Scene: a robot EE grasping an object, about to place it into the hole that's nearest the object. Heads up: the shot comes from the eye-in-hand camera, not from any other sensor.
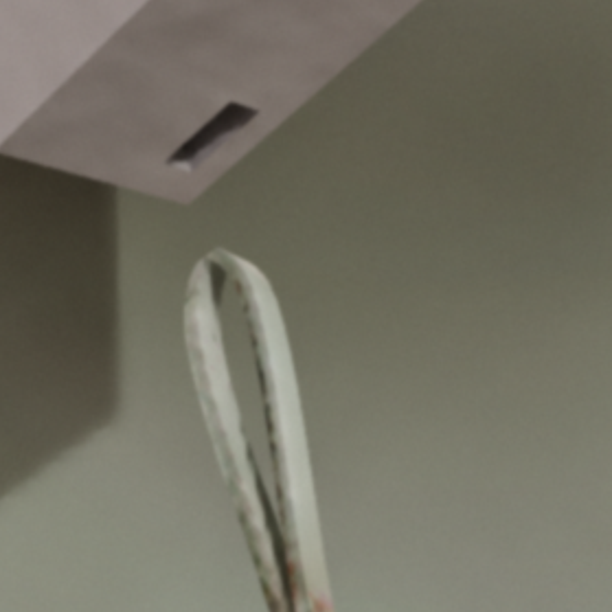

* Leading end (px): (216, 262)
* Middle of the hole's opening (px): (211, 137)
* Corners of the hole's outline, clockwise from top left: (162, 163), (231, 101), (260, 111), (191, 171)
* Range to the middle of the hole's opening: 17.5 cm
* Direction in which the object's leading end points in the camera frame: [-0.23, -0.84, 0.49]
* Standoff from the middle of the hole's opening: 16.1 mm
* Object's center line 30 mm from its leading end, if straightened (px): (338, 563)
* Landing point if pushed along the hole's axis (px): (157, 116)

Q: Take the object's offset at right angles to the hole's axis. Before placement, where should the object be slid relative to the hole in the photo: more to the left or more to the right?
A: It should be slid more to the right.

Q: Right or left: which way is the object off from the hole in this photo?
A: It's off to the left.

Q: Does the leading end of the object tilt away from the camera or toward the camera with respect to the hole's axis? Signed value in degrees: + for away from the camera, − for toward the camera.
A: +9.1

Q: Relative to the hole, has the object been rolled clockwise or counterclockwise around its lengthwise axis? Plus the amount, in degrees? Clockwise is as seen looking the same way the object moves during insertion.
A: Clockwise, 1.3 deg

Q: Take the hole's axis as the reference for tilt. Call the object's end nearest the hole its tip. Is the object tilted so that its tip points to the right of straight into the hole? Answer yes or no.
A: yes

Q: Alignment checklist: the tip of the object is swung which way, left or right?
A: right

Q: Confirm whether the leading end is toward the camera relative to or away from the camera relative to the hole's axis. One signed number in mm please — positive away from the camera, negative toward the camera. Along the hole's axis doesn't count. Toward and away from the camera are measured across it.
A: -6.6
